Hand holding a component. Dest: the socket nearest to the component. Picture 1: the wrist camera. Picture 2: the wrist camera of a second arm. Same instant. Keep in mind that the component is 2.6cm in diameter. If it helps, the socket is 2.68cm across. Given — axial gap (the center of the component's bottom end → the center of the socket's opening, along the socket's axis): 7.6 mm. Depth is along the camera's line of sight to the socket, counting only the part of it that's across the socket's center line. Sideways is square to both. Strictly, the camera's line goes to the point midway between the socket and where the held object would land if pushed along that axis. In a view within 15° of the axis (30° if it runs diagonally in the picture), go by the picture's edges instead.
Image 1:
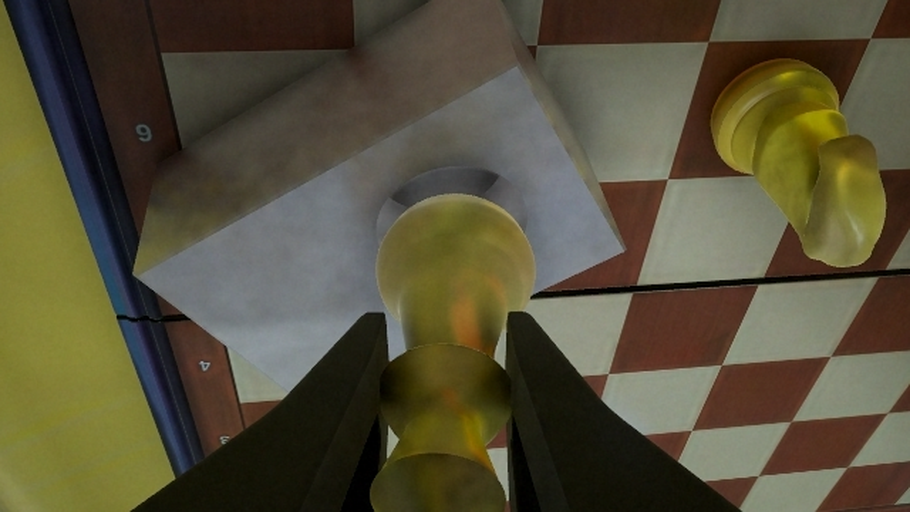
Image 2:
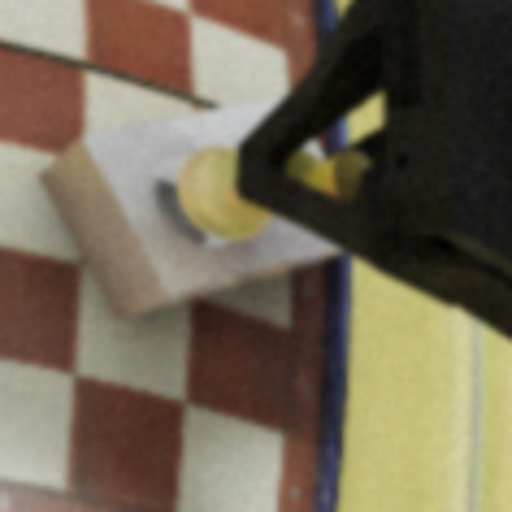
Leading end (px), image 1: (456, 255)
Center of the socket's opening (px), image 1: (452, 227)
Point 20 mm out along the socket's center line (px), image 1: (468, 310)
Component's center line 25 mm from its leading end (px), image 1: (449, 353)
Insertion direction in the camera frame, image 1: [-0.13, -0.69, 0.71]
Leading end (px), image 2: (214, 194)
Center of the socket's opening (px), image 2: (199, 200)
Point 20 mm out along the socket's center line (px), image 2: (237, 179)
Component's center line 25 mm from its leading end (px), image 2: (280, 187)
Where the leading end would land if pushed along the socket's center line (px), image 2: (200, 202)
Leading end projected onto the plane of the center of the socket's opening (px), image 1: (451, 225)
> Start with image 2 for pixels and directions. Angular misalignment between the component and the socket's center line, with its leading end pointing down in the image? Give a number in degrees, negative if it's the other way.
-14
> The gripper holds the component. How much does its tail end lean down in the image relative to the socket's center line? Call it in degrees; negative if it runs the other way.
14
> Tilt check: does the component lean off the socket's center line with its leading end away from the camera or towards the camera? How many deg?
1° towards
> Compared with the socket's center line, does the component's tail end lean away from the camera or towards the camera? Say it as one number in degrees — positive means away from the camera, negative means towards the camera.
1
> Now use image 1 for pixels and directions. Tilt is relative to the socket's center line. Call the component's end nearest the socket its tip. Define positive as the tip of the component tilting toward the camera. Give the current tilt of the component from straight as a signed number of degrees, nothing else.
-11
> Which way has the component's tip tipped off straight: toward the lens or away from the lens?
Away from the lens, by 11°.
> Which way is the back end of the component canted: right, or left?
It's canted left.
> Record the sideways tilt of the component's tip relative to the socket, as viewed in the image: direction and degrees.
Right, 9°
